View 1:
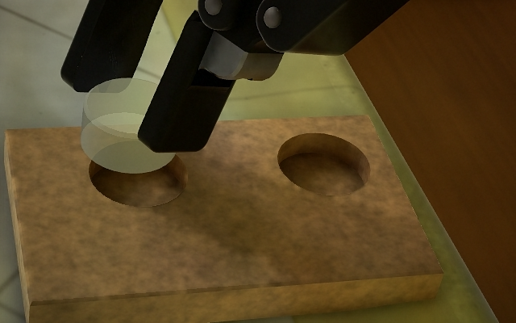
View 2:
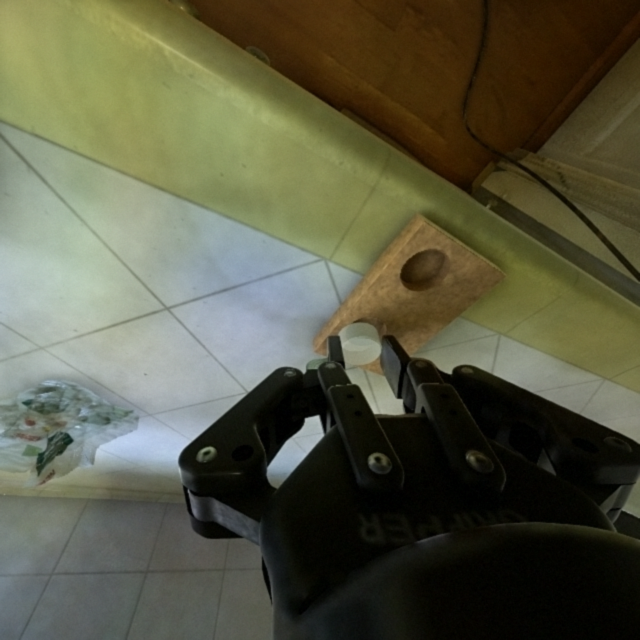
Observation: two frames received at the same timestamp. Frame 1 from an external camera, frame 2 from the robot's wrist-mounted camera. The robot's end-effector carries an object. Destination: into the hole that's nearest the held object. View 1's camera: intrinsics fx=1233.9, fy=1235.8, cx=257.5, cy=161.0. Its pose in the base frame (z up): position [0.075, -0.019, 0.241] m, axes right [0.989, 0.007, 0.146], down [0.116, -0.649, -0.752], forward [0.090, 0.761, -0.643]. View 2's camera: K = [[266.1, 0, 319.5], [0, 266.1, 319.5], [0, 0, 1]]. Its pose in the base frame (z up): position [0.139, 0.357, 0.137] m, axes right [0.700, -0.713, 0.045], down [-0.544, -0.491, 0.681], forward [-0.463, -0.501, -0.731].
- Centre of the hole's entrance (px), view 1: (138, 172)
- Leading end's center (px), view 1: (129, 142)
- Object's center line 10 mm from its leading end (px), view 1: (132, 113)
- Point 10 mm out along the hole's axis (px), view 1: (141, 145)
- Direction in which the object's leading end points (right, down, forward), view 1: [-0.15, 0.77, 0.62]
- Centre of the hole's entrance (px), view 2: (366, 332)
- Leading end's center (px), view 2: (357, 337)
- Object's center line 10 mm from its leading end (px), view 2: (359, 349)
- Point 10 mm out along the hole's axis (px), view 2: (368, 343)
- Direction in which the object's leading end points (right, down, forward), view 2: [-0.03, -0.66, 0.75]
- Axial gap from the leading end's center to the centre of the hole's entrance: 5.9 mm
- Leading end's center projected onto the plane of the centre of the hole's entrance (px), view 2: (356, 331)
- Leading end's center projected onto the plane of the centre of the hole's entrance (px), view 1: (127, 158)
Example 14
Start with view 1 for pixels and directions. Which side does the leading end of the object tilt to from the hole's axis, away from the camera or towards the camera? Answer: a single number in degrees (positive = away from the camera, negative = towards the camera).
-1.4
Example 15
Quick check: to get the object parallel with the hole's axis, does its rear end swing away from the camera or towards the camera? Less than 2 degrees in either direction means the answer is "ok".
ok
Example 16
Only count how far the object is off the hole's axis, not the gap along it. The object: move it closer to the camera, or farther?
Closer
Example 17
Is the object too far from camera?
Yes
